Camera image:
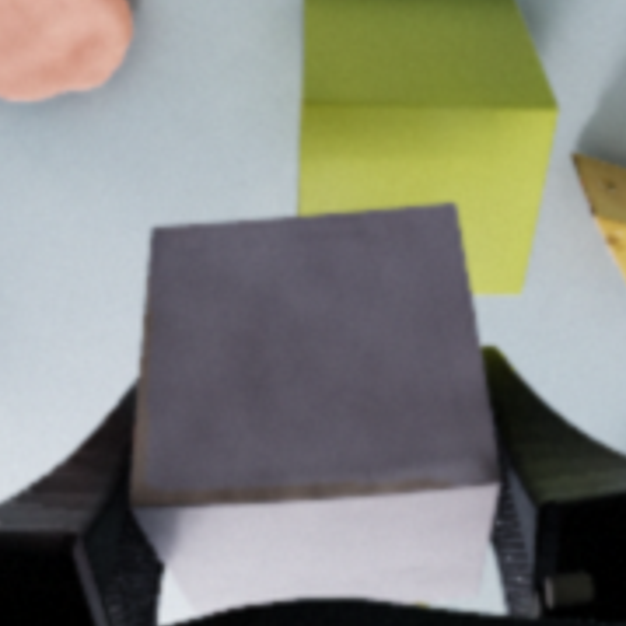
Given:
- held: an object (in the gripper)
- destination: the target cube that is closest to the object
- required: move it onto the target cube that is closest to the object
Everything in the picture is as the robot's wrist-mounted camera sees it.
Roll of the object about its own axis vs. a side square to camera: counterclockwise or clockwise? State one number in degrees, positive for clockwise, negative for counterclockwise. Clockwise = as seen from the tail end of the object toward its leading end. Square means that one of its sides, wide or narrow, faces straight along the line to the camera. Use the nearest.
-3
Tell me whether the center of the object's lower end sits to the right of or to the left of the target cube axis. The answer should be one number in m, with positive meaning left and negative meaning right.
0.0260
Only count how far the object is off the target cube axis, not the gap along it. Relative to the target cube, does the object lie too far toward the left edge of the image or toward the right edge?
It lies too far toward the left edge.
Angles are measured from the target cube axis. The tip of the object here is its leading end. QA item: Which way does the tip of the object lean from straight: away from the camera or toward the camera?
The tip leans 11° toward the camera.
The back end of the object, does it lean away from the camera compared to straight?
Yes
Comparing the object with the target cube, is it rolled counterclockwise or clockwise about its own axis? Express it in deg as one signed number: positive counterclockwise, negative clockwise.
7
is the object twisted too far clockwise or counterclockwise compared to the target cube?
counterclockwise
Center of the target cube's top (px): [421, 208]
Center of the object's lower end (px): [314, 302]
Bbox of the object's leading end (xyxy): [150, 200, 456, 380]
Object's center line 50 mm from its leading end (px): [324, 516]
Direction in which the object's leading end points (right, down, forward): [-0.02, -0.67, 0.74]
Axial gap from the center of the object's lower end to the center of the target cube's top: 0.0330 m
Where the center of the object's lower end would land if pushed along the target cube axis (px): [314, 208]
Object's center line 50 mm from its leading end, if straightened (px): [315, 490]
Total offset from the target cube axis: 0.0261 m
